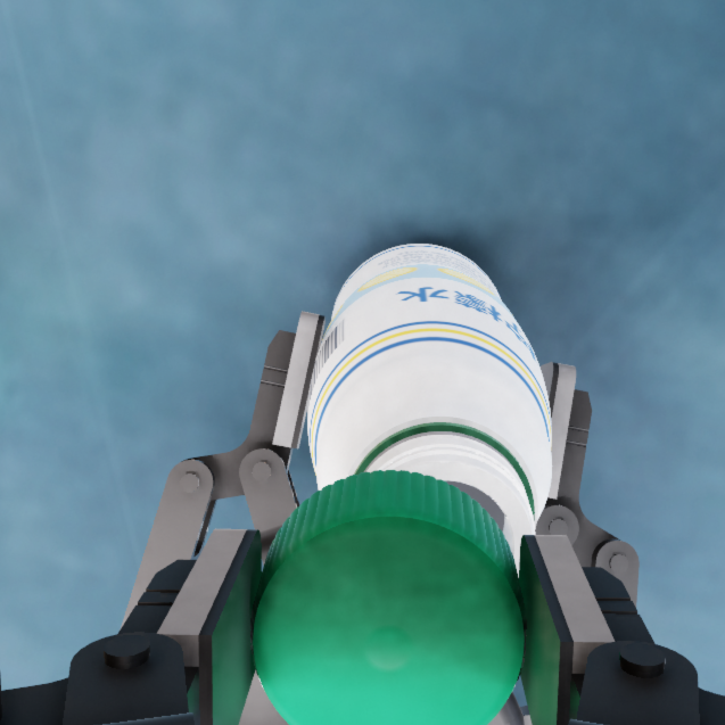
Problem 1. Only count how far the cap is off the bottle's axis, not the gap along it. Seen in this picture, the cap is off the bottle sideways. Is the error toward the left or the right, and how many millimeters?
Toward the left, 10 mm
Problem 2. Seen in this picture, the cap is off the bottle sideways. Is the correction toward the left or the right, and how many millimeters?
Toward the right, 10 mm
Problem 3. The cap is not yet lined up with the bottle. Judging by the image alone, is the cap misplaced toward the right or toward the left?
Toward the left
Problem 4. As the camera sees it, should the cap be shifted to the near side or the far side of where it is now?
the far side
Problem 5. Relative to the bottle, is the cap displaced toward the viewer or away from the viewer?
Toward the viewer
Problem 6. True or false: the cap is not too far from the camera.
True
